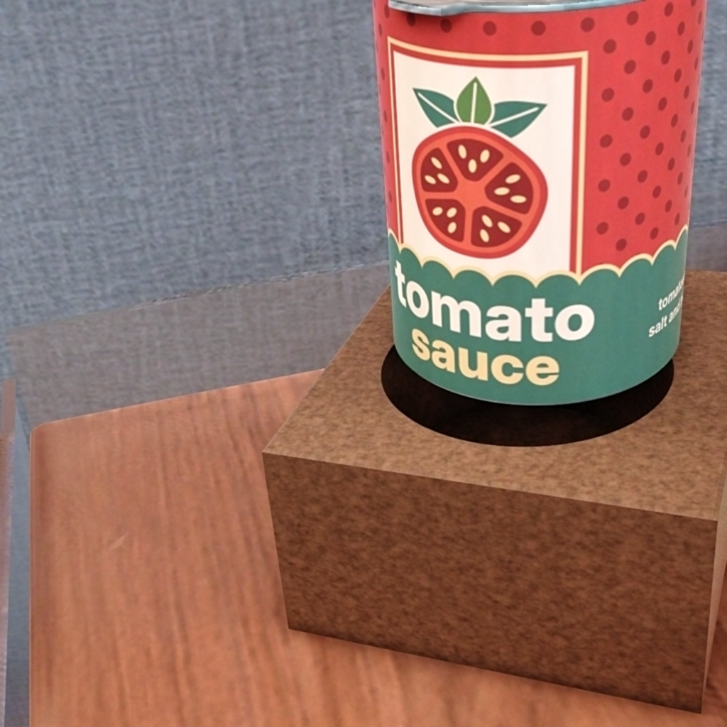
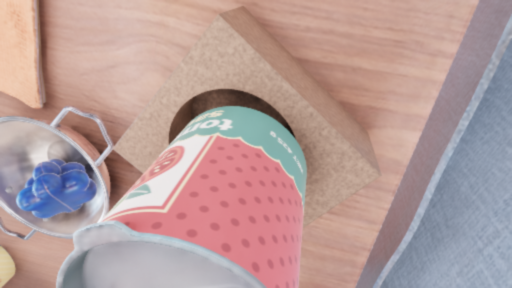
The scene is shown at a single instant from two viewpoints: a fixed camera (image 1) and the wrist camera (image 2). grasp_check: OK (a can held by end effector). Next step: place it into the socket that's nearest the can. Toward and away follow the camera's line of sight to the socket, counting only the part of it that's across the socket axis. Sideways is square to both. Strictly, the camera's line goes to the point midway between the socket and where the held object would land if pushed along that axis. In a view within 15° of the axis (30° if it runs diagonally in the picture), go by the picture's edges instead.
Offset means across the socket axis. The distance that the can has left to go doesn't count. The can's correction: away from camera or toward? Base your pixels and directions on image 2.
Toward the camera.

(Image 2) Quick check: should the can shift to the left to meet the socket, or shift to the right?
It should shift to the left.
